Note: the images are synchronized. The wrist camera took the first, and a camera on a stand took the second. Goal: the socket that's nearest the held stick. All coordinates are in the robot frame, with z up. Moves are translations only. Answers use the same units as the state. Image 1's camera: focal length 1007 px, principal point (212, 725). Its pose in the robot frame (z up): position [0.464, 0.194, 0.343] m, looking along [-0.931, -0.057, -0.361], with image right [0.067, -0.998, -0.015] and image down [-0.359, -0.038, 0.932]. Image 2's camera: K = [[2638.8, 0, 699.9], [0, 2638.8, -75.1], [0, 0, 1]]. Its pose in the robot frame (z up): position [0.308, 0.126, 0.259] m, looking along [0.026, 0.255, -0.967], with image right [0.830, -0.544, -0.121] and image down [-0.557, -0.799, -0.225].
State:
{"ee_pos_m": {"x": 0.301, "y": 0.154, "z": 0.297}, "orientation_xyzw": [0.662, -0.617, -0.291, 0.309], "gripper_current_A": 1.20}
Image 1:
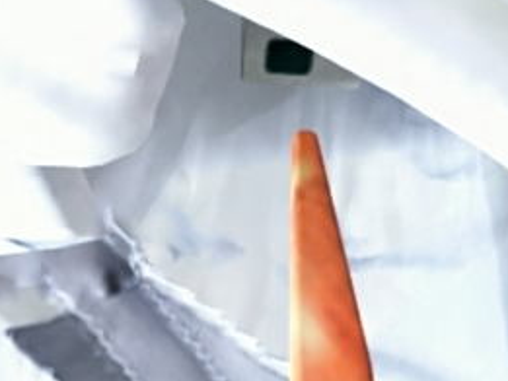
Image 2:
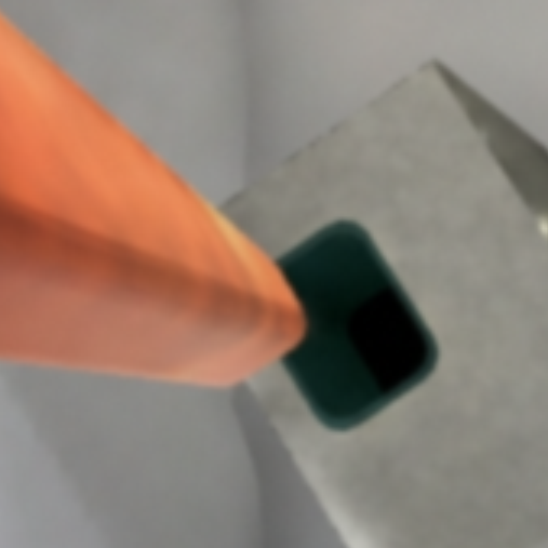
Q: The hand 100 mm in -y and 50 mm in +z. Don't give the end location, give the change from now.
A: {"x": 0.000, "y": -0.100, "z": 0.050}
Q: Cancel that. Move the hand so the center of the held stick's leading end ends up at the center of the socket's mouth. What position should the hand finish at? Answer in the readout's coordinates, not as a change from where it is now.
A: {"x": 0.300, "y": 0.157, "z": 0.265}
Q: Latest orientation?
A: [0.662, -0.617, -0.291, 0.309]
